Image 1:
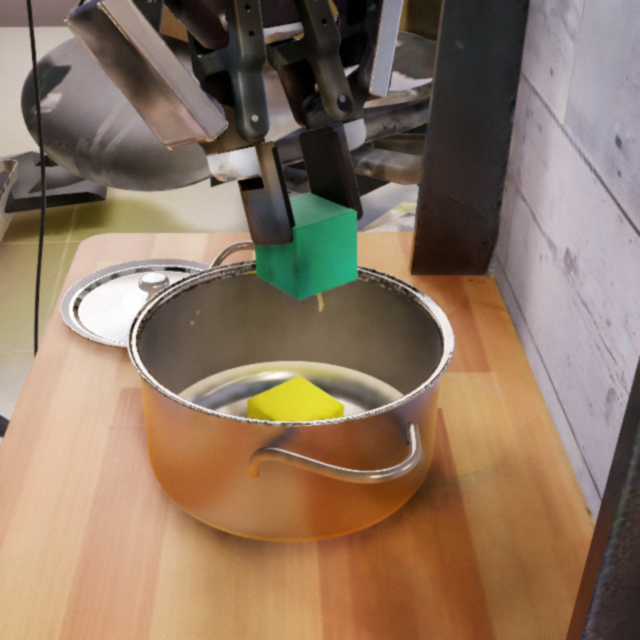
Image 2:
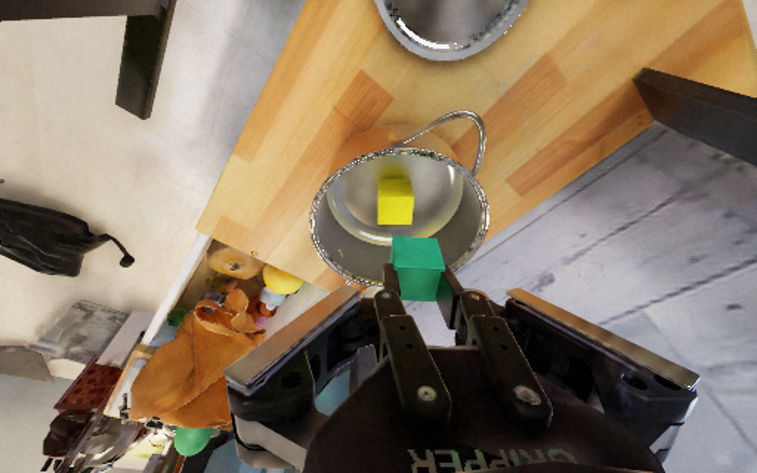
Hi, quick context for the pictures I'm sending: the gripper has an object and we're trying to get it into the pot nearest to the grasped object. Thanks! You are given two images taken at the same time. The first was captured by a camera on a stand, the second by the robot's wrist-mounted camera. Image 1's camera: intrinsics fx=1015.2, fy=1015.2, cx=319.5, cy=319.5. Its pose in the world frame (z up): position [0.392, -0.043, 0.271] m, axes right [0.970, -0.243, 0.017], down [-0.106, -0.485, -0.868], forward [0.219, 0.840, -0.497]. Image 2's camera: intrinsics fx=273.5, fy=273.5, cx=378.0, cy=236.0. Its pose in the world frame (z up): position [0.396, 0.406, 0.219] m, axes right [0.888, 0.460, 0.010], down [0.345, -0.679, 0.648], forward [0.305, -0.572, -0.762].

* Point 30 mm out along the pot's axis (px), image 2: [401, 262]
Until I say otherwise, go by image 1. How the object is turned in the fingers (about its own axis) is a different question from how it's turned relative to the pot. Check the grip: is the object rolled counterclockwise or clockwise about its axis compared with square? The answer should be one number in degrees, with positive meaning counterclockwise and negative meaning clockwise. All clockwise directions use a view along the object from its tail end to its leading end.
-2
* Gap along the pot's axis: 21.5 mm
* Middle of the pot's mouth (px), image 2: [398, 233]
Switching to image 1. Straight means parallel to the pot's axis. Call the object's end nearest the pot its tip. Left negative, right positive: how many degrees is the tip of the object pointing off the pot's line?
2°
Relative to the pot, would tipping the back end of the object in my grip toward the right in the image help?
Yes
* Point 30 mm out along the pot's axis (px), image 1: [291, 264]
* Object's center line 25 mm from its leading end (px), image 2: [415, 280]
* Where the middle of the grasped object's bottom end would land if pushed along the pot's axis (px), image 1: [306, 325]
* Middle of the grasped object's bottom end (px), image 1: [306, 278]
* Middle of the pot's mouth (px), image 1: [291, 331]
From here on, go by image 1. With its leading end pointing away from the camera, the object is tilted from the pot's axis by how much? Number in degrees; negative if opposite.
-2
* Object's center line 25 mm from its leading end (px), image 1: [304, 219]
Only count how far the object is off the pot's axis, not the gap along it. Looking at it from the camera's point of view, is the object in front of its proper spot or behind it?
behind
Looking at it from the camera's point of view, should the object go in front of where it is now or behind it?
front
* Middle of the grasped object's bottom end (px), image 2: [411, 253]
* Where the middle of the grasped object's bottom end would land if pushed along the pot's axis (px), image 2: [408, 233]
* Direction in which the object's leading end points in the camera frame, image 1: [0.03, 0.89, 0.46]
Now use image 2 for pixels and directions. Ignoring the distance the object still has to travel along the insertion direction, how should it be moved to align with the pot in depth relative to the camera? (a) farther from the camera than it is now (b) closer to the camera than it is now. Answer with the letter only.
b
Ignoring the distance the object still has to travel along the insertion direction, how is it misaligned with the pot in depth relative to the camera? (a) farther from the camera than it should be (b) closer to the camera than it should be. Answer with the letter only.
a
